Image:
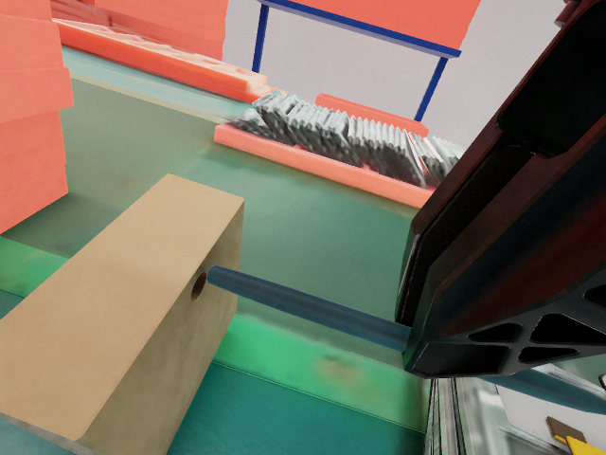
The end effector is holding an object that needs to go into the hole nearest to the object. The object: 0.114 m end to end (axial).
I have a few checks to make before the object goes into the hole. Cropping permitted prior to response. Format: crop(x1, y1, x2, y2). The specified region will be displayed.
crop(180, 180, 330, 330)
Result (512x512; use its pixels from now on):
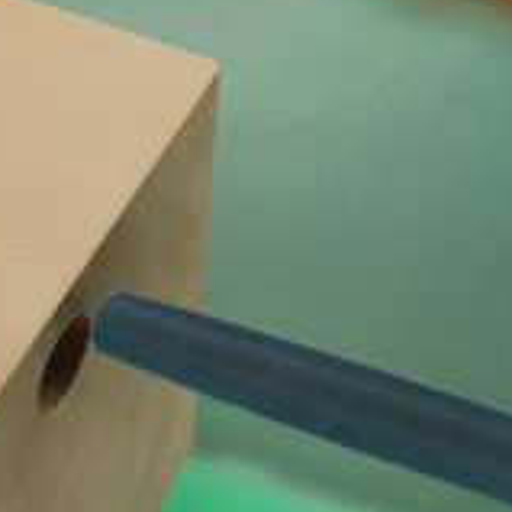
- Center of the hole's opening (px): [64, 363]
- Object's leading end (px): [99, 317]
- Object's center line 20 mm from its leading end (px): [340, 399]
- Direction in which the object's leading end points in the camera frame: [-0.95, -0.32, 0.02]
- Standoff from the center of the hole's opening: 2.7 mm
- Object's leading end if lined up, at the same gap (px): [94, 374]
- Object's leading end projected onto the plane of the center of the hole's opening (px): [67, 306]

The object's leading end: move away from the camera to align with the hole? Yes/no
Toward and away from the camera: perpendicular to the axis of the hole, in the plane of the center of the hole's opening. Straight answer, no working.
Yes

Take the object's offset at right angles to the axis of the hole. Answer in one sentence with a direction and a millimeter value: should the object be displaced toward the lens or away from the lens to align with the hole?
It should be displaced 4.9 mm away from the lens.

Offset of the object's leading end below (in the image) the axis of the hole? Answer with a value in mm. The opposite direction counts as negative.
-4.2

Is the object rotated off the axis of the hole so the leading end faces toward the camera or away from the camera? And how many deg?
2° toward
